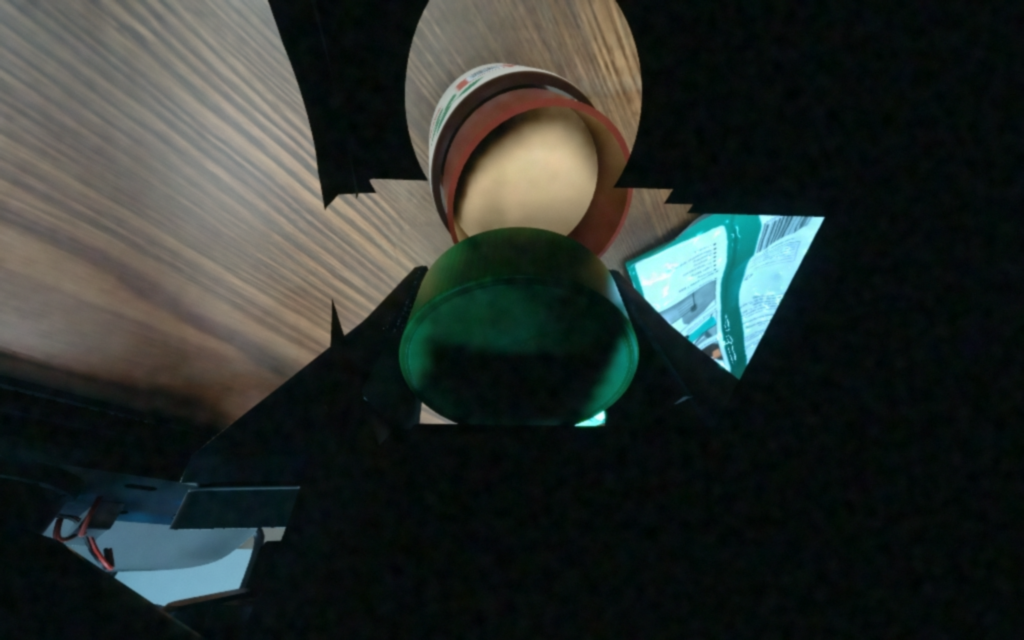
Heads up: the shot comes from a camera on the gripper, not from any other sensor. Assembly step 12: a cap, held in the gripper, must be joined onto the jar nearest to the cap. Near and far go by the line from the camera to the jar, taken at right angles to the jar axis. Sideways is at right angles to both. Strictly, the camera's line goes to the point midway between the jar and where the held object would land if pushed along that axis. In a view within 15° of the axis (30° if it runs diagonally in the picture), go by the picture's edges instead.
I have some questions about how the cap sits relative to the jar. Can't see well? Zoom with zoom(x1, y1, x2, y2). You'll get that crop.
zoom(300, 0, 870, 570)
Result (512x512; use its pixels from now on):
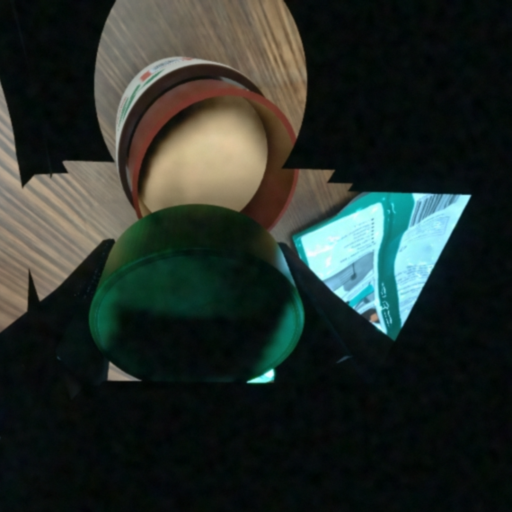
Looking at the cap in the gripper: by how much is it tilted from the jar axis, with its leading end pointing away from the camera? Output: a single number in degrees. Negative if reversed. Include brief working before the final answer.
Leading end at (195, 287)
20 mm back along its center line: (196, 327)
If it were straight, that would be at (209, 327)
The difference has a component of 4.4 px towards the camera
At about 1.93 px/mm, that's 4.4 / 1.93 = 2.3 mm
Its back end leans asin(2.3 / 20) = 7° that way, so its leading end points away from the camera
So: 7
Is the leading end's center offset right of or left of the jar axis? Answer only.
left
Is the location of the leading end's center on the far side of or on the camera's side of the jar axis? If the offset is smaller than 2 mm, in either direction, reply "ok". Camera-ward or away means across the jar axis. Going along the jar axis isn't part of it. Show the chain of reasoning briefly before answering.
Leading end at (195, 287), jar at (218, 192)
Gap along the axis ≈ 12.6 mm
Pushed straight on, it lands at (188, 267)
Its miss has a component of 53.9 px away from the camera
Scale that way ≈ 2.19 px/mm
Offset = 53.9 / 2.19 = 24.6 mm
So: far side
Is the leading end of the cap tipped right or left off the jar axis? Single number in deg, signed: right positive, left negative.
11
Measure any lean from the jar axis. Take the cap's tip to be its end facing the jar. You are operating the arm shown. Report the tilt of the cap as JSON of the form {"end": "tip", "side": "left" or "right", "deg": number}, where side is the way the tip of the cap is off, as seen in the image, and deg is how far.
{"end": "tip", "side": "right", "deg": 11}
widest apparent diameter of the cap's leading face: 180 px
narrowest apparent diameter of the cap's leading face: 139 px
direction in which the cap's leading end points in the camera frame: [0.01, -0.65, 0.76]
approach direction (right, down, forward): [-0.21, -0.65, 0.72]
